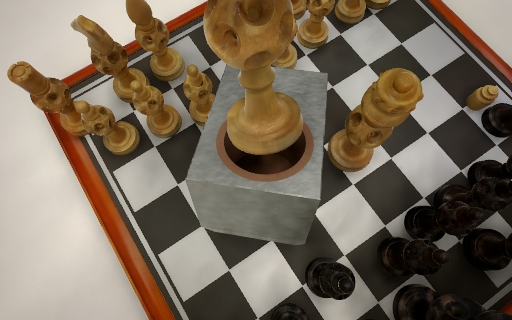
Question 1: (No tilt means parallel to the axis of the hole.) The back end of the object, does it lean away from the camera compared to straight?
Yes
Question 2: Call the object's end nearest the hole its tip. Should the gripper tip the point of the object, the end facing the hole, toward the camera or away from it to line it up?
Away from it
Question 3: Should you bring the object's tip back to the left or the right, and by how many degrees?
The left, 9°
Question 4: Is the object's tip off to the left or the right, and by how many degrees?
The right, 9°
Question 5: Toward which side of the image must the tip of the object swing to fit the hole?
Left
